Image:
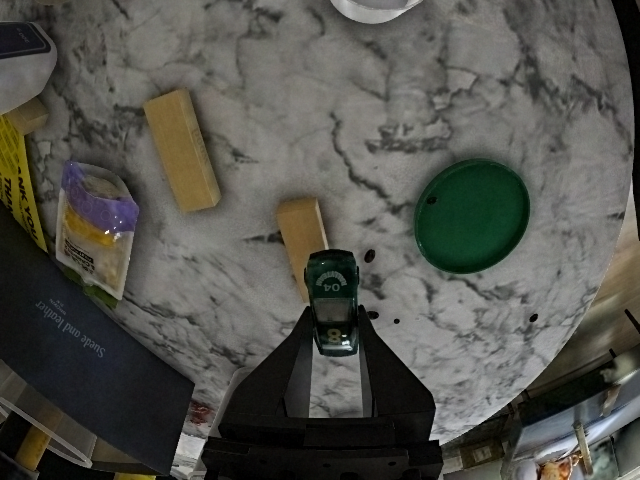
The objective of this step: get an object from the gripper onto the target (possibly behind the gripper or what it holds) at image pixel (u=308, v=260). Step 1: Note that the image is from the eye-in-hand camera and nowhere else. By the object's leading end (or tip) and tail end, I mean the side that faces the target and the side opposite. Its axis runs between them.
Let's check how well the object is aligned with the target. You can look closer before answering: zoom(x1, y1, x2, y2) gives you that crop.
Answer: zoom(240, 140, 430, 330)
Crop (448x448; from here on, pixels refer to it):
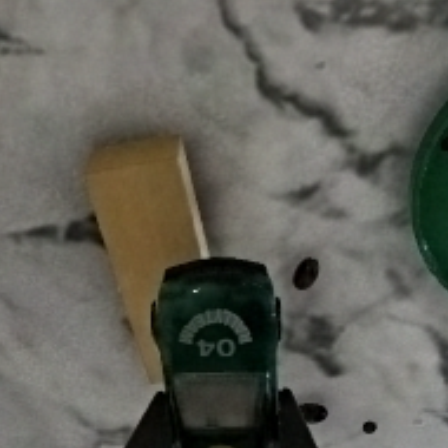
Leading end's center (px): [222, 367]
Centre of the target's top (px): [162, 283]
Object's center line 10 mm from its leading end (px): [221, 396]
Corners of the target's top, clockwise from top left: [80, 172], [178, 155], [231, 375], [149, 386]
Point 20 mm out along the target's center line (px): [157, 329]
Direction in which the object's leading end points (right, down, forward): [0.05, -0.53, 0.85]
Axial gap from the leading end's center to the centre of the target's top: 36.2 mm
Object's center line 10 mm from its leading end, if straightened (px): [222, 397]
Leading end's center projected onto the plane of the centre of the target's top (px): [222, 278]

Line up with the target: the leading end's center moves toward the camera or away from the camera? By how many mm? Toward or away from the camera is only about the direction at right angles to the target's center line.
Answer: 2.8 mm away

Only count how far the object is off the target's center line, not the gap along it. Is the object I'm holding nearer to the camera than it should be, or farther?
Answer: It's nearer than it should be.

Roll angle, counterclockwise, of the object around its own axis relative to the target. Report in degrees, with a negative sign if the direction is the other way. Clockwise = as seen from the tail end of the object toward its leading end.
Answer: -6

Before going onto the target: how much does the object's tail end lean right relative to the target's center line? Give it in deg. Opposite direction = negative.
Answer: -1
